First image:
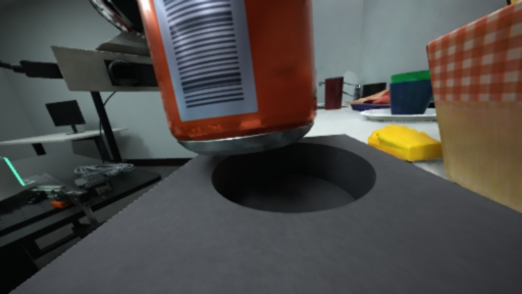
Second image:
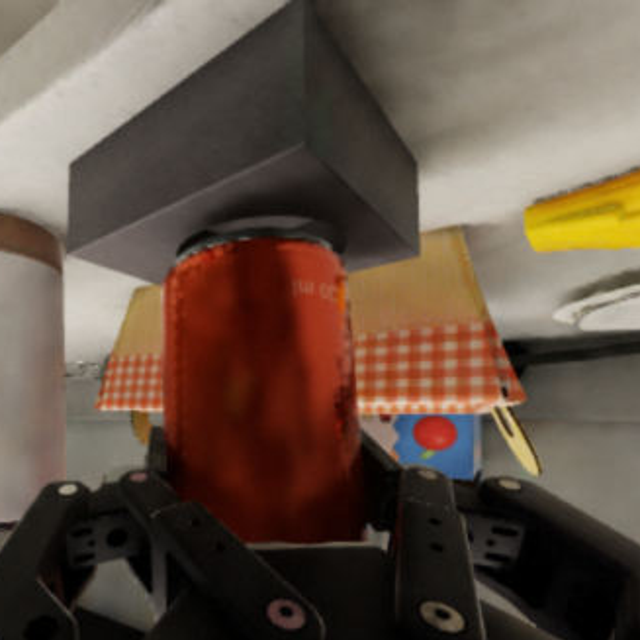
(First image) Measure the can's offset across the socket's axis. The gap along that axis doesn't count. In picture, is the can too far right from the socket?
No
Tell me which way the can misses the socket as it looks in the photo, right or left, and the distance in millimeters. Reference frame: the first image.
Left, 17.0 millimeters
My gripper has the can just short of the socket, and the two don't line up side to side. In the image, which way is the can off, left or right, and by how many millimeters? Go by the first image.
Left, 17.0 mm
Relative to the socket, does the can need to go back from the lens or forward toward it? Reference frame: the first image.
Forward toward the lens, 7.7 mm.
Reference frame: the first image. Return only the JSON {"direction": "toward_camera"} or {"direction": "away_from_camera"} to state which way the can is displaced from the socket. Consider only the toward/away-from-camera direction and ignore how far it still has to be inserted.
{"direction": "away_from_camera"}
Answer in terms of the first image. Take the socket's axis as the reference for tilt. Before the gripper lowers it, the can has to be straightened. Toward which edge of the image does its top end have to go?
Right
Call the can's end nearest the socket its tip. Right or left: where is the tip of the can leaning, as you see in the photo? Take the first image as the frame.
right
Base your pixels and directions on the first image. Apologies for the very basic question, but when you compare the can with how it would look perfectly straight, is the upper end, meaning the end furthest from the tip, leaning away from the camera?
Yes
